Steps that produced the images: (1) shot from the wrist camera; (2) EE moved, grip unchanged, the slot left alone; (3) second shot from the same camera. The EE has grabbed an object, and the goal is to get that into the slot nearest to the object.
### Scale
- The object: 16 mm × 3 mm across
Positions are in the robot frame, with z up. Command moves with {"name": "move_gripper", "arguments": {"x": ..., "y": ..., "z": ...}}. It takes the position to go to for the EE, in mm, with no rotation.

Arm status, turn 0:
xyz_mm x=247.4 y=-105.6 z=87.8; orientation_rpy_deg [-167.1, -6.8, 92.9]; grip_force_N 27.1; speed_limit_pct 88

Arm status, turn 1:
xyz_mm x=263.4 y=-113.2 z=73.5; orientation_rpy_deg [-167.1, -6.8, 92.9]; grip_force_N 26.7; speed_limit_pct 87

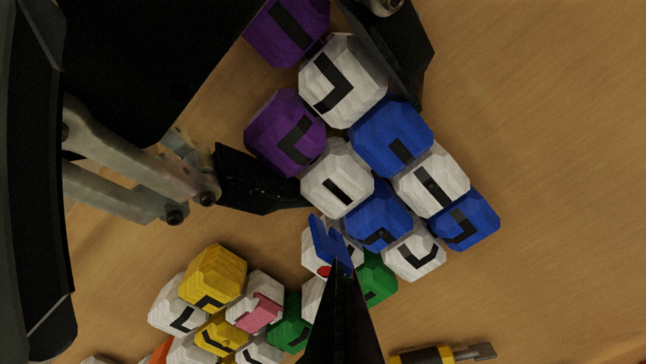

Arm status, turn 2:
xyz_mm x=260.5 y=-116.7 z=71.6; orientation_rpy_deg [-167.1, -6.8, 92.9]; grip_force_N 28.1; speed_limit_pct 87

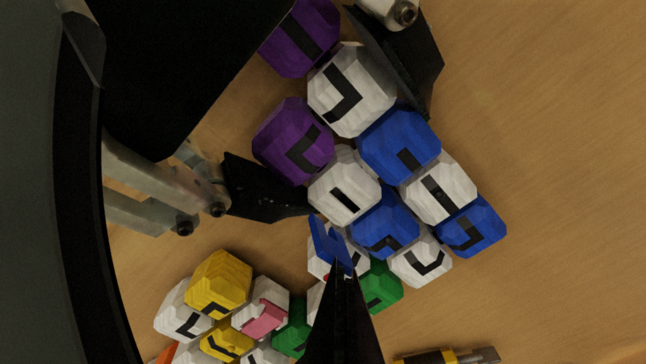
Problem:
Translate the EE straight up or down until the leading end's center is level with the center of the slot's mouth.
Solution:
{"name": "move_gripper", "arguments": {"x": 260.5, "y": -116.7, "z": 53.9}}
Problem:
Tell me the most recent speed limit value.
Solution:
87%
